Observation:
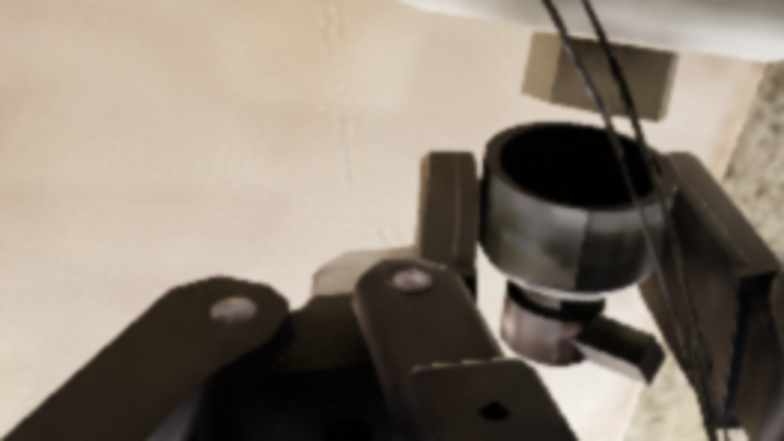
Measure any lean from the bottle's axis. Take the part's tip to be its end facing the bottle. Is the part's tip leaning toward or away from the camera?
It's leaning toward the camera.

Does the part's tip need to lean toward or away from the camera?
It needs to lean away from the camera.
